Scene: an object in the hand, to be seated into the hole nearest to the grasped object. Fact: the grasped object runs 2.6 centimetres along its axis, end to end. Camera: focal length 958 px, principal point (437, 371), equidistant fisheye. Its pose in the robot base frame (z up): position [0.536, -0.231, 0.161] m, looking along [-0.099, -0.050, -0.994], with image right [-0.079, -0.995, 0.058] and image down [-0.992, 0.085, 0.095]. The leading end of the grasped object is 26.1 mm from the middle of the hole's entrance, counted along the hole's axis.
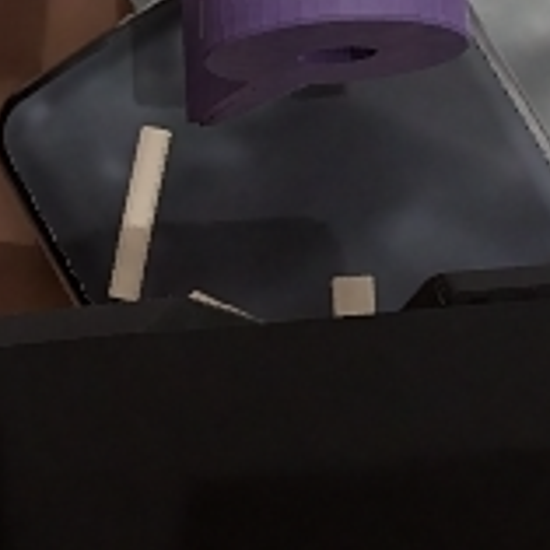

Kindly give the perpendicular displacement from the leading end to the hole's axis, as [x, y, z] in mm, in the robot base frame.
[0.0, -0.3, 1.5]
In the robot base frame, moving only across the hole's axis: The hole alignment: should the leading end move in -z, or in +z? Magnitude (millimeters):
2 mm +z
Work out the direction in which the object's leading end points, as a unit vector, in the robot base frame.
[1.00, 0.01, 0.00]
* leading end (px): (351, 276)
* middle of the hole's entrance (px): (337, 55)
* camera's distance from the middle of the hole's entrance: 11.4 cm
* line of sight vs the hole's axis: 76°
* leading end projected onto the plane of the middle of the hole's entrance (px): (335, 59)
